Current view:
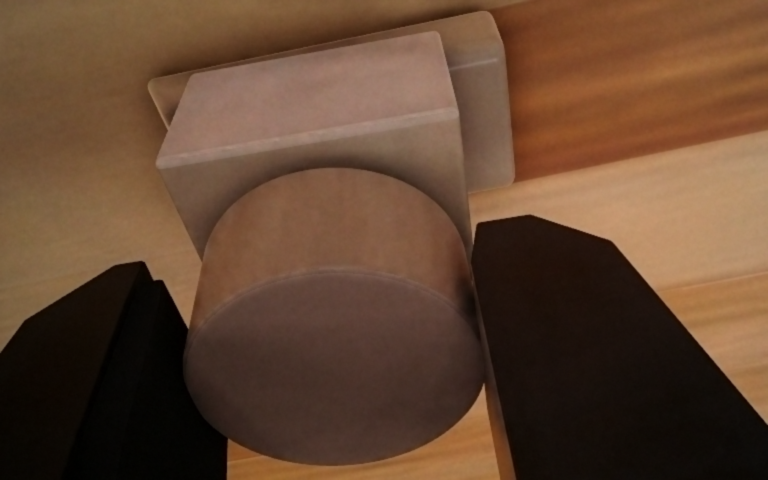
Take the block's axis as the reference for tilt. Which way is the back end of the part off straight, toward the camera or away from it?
Toward the camera, by 3.3°.
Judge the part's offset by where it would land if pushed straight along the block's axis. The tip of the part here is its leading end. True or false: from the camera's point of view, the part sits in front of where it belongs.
False
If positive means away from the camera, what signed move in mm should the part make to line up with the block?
-1 mm
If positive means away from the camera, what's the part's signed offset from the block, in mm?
+1 mm
